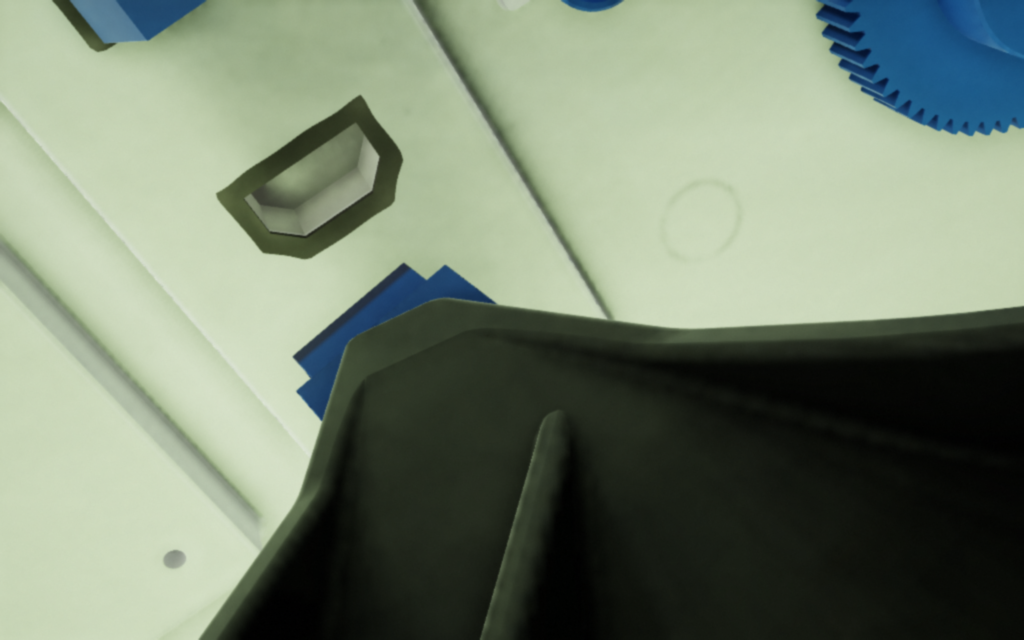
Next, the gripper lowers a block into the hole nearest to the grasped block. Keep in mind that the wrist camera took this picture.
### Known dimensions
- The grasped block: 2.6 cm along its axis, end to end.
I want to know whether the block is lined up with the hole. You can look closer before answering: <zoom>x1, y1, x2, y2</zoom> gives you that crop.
<zoom>100, 10, 500, 410</zoom>
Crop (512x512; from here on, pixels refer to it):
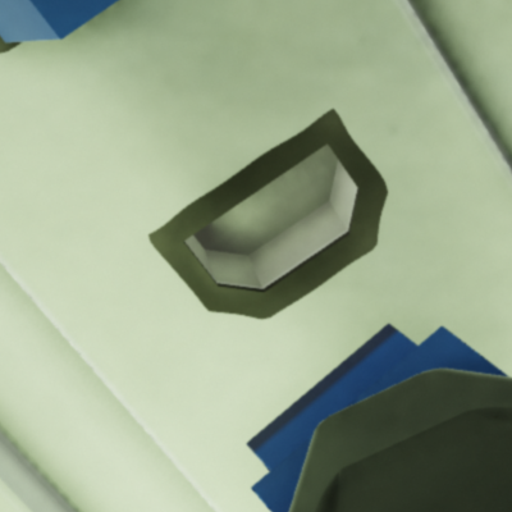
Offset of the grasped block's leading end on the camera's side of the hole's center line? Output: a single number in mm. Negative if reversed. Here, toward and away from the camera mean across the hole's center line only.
-6.2
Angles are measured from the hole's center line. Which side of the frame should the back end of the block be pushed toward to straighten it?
Left
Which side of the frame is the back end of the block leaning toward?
Right
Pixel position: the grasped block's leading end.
(342, 412)
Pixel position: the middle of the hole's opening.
(281, 228)
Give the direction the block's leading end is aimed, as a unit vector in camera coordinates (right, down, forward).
[-0.46, -0.34, 0.82]
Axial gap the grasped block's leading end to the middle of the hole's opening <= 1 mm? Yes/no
no
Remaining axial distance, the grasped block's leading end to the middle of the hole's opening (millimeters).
31.8 mm
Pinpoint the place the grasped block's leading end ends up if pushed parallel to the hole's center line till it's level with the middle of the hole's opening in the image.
(283, 286)
